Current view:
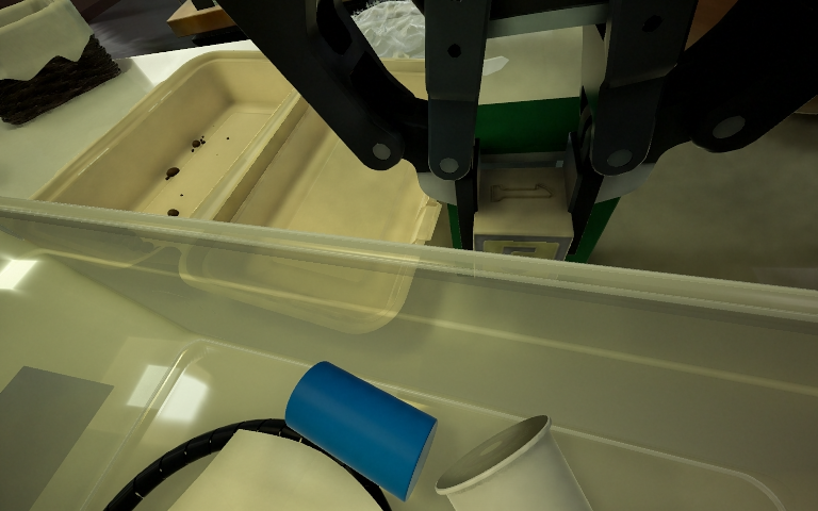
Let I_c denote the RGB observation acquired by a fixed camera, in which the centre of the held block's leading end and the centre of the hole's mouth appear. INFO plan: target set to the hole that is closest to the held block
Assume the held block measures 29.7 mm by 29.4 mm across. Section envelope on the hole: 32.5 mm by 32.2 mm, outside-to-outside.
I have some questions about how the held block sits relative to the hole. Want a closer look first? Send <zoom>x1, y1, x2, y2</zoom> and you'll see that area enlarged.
<zoom>470, 80, 660, 270</zoom>
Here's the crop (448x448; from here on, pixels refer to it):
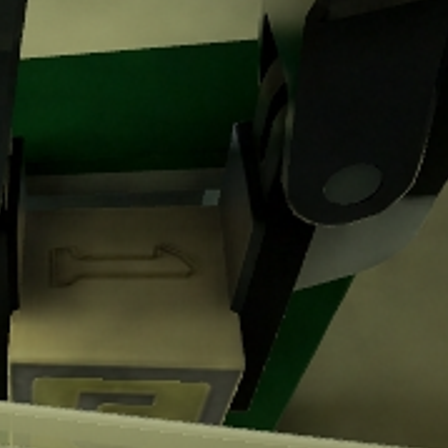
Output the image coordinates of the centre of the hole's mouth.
[111, 267]
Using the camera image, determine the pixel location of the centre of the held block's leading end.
[109, 274]
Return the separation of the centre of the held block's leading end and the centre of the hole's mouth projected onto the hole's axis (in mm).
3.1 mm
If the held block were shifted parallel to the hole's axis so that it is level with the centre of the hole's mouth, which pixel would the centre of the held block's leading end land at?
[109, 260]
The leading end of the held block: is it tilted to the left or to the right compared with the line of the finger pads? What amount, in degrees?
0°
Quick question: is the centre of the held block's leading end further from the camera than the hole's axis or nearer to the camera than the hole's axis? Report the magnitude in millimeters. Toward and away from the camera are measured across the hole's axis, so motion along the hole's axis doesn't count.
nearer, 1.8 mm
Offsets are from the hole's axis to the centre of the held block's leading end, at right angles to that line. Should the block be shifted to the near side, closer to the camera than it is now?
No
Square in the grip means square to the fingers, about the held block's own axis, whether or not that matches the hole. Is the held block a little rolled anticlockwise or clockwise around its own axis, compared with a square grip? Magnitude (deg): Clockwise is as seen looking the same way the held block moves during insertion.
clockwise, 1°
